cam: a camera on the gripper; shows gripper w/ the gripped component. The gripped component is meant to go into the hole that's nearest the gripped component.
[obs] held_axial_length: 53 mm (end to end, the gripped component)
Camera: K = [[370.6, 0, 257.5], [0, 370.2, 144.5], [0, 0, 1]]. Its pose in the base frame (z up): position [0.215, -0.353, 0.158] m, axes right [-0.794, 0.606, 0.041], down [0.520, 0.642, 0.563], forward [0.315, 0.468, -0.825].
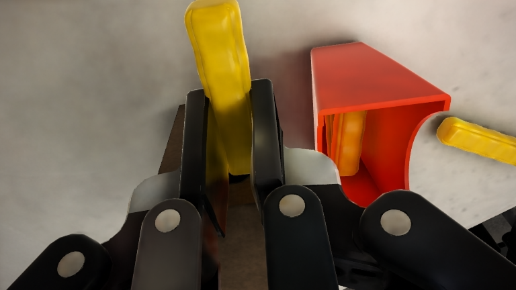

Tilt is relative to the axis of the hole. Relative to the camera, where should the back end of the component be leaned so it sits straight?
Away from the camera
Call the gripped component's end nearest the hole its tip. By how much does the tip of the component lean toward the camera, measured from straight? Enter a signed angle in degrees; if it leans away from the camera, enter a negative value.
-5°
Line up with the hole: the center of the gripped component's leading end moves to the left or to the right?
left
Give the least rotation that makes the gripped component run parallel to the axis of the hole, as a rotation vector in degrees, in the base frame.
[4, -2, 1]
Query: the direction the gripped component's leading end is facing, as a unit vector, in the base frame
[0.48, 0.87, -0.09]
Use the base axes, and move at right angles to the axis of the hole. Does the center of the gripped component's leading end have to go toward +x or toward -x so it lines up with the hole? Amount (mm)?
+x, 5.5 mm
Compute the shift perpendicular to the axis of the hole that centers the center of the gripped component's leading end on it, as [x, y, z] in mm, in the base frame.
[5.5, -2.9, -4.3]
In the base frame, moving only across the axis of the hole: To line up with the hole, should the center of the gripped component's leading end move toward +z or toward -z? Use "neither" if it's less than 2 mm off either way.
-z
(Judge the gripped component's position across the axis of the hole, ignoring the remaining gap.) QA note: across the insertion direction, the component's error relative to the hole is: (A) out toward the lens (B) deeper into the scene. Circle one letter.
A
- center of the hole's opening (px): [230, 171]
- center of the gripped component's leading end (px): [245, 165]
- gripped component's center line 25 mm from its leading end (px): [231, 101]
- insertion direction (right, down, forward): [0.16, 0.81, 0.56]
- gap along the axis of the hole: 5.0 mm
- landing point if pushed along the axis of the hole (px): [248, 176]
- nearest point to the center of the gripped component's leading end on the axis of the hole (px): [227, 160]
